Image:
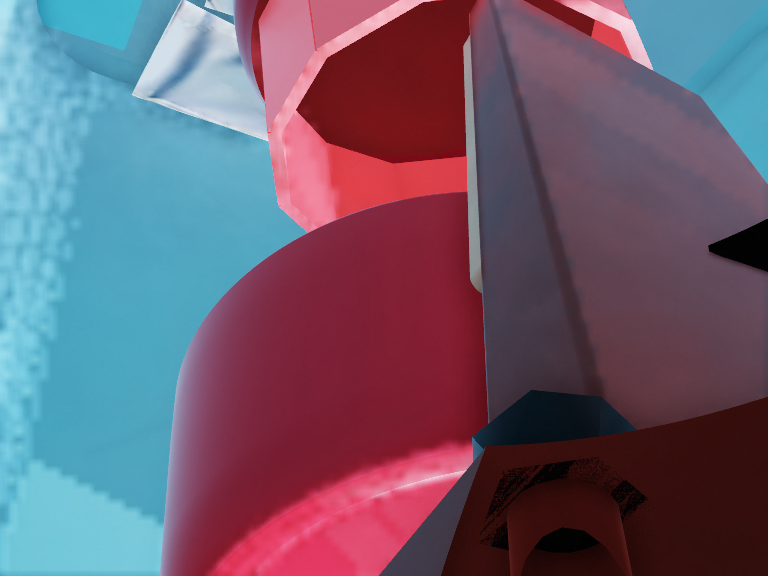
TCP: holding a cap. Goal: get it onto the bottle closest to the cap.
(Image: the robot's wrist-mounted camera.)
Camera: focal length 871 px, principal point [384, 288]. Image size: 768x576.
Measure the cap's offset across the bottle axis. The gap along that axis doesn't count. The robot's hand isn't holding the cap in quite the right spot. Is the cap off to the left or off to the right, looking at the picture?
It's off to the left.
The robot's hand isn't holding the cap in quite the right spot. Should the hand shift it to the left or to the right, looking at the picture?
It should shift it to the right.
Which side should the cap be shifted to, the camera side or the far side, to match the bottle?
The camera side, 3.2 mm.
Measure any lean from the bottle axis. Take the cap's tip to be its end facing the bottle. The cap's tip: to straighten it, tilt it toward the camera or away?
Toward, by 13°.
